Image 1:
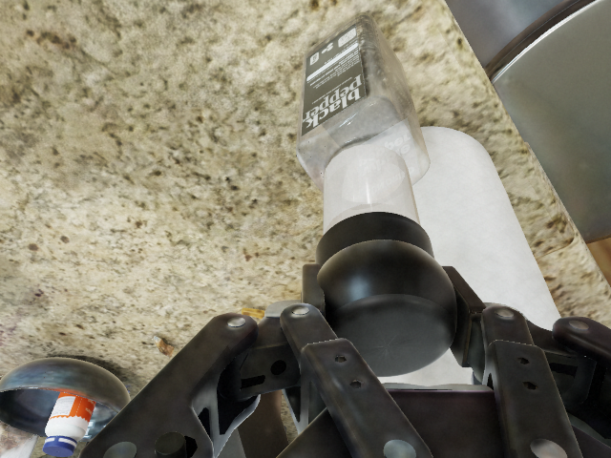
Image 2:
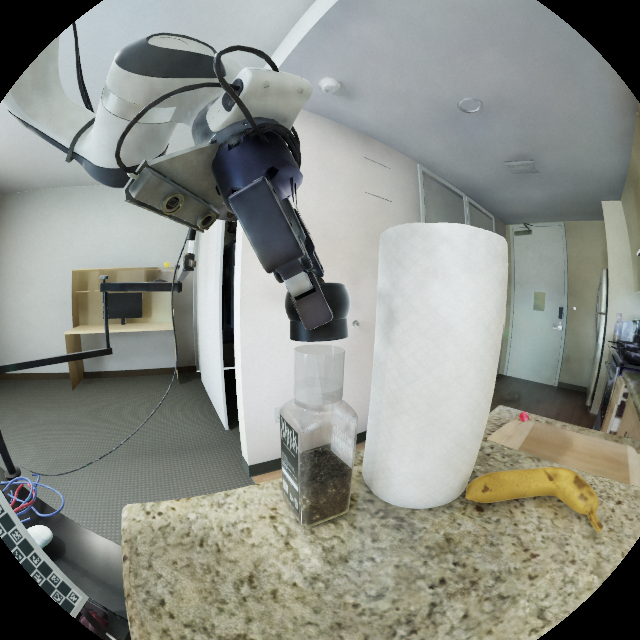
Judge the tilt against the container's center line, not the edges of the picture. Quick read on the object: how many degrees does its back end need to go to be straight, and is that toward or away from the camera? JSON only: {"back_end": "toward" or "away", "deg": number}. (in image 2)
{"back_end": "toward", "deg": 1.8}
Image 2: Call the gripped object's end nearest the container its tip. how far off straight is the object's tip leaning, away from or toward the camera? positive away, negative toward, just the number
-1.8°
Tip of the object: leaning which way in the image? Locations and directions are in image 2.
Right
